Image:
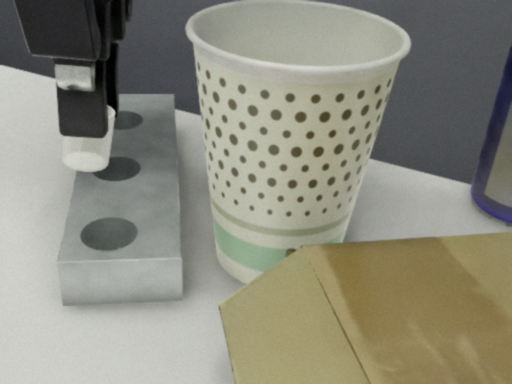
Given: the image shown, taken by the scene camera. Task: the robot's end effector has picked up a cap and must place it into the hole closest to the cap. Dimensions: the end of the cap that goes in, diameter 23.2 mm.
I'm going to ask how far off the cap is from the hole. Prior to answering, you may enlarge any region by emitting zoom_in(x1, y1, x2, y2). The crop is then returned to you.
zoom_in(20, 70, 200, 250)
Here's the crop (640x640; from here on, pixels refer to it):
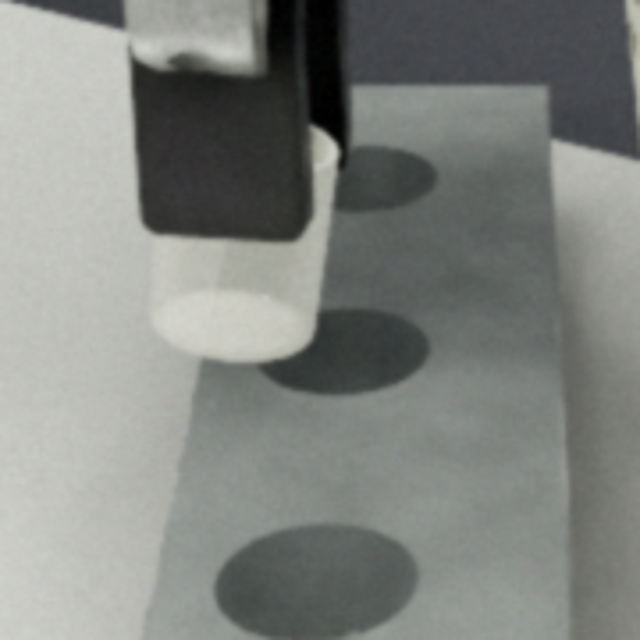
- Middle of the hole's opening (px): [343, 350]
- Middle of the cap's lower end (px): [232, 328]
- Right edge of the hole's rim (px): [429, 344]
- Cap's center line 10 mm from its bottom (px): [238, 265]
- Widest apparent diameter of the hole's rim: 173 px
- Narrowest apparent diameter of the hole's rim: 86 px
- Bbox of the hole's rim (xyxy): [255, 308, 429, 395]
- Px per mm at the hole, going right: 7.1
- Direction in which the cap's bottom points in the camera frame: [-0.20, 0.88, 0.44]
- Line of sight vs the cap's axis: 64°
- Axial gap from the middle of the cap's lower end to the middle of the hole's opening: 4 mm
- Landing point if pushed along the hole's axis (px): [235, 355]
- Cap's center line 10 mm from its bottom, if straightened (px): [226, 267]
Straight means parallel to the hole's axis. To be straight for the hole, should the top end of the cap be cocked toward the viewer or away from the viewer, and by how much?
Toward the viewer, 4°
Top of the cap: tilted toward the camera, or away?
Away
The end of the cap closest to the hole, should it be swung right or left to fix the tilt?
It should be swung right.
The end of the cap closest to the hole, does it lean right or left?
It leans left.
